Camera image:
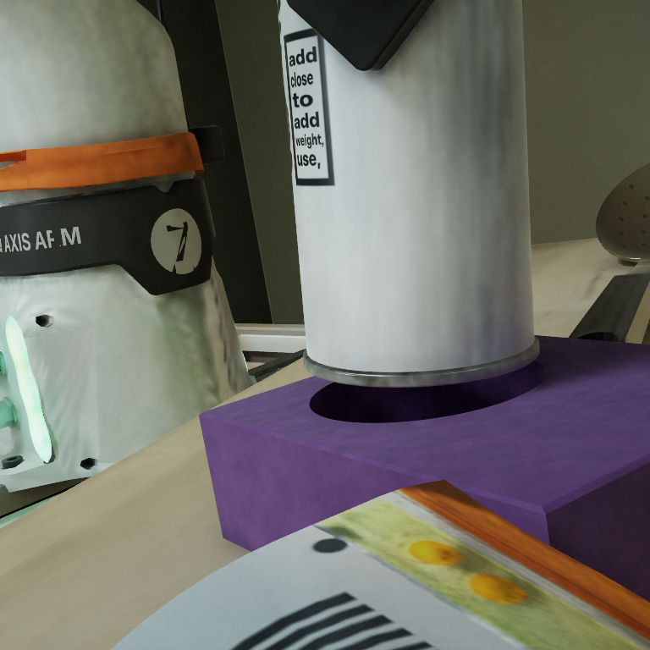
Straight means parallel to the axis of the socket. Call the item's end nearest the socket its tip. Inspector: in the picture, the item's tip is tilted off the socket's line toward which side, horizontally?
Left

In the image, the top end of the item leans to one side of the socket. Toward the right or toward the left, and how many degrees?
Toward the right, 5°

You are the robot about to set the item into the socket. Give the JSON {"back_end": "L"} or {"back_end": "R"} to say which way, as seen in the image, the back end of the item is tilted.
{"back_end": "R"}
